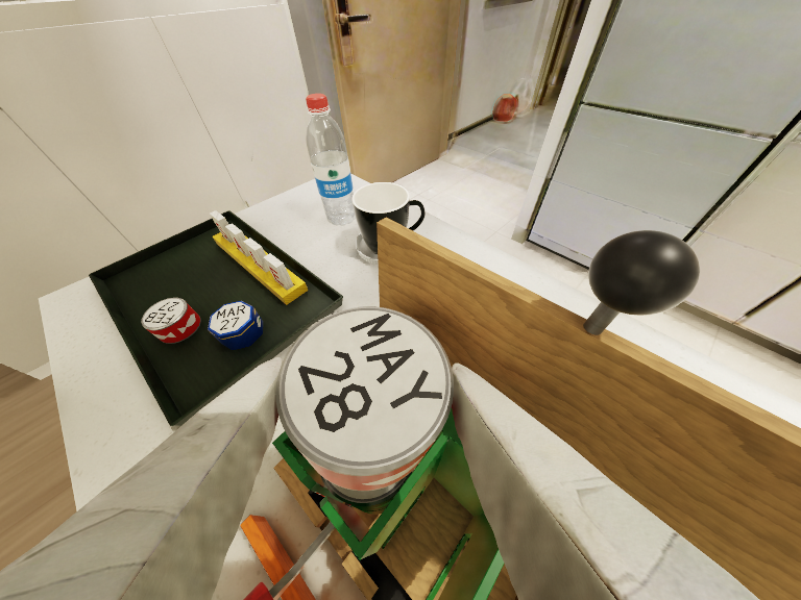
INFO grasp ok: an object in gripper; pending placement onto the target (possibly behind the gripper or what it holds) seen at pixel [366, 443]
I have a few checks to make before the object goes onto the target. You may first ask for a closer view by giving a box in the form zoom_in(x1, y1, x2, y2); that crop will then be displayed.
zoom_in(220, 310, 470, 560)
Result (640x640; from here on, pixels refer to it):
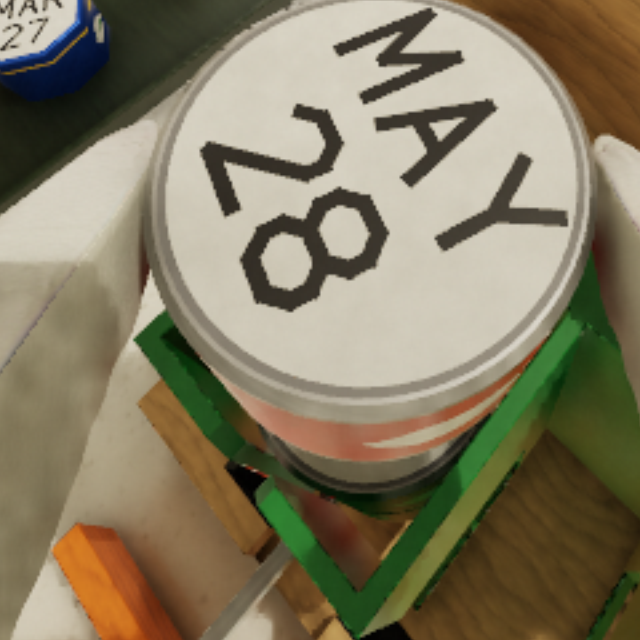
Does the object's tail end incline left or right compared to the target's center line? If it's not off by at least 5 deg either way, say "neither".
right
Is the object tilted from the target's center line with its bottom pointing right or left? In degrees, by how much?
6 deg left
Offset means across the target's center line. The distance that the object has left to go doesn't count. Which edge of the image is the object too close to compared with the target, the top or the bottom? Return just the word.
top
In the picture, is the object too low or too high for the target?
It's too high in the picture.
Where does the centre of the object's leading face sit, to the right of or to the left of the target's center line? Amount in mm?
6.2 mm right
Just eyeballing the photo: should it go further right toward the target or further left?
It should go further left.
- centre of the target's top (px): (375, 340)
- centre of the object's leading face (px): (379, 259)
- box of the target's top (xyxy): [246, 215, 502, 496]
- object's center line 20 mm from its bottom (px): (378, 210)
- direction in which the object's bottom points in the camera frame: [-0.08, 0.64, 0.76]
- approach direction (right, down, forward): [0.03, 0.64, 0.77]
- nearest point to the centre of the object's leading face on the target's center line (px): (339, 265)
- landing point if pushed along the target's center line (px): (405, 335)
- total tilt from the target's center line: 6 deg
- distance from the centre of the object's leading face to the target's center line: 6.3 mm
